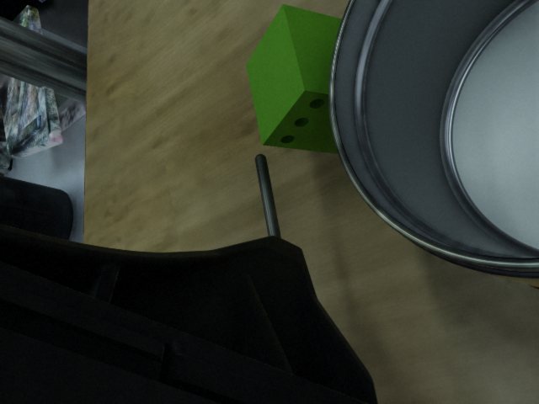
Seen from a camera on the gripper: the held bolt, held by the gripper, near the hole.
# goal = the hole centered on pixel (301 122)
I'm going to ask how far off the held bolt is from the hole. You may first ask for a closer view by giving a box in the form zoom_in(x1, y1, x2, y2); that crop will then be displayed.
zoom_in(210, 90, 360, 240)
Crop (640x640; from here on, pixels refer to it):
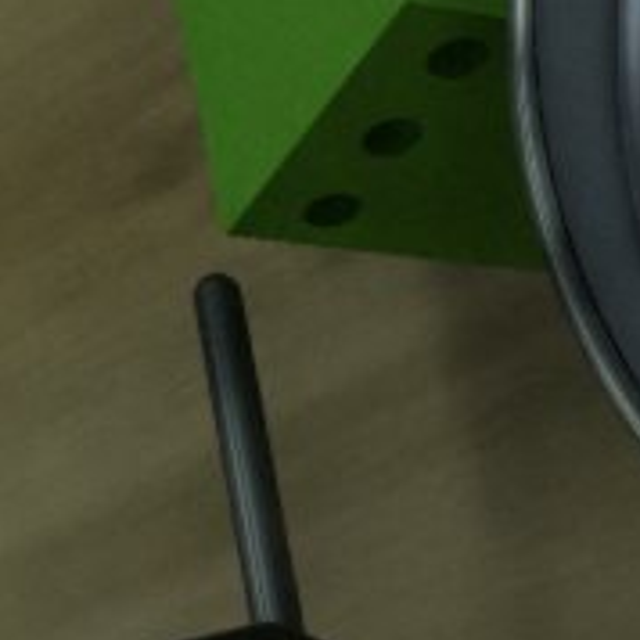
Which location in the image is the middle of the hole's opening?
[392, 137]
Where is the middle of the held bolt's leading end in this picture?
[214, 282]
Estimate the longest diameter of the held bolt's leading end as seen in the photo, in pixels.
49 px
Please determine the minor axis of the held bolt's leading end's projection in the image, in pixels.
25 px
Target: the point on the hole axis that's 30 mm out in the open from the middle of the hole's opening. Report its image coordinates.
[464, 434]
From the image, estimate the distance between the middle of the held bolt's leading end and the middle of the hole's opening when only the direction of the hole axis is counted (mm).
10.7 mm
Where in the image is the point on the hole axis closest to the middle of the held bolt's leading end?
[417, 238]
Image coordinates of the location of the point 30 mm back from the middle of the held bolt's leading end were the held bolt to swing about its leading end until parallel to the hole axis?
[275, 595]
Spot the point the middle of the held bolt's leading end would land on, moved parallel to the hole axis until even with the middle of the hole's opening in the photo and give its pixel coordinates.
[194, 180]
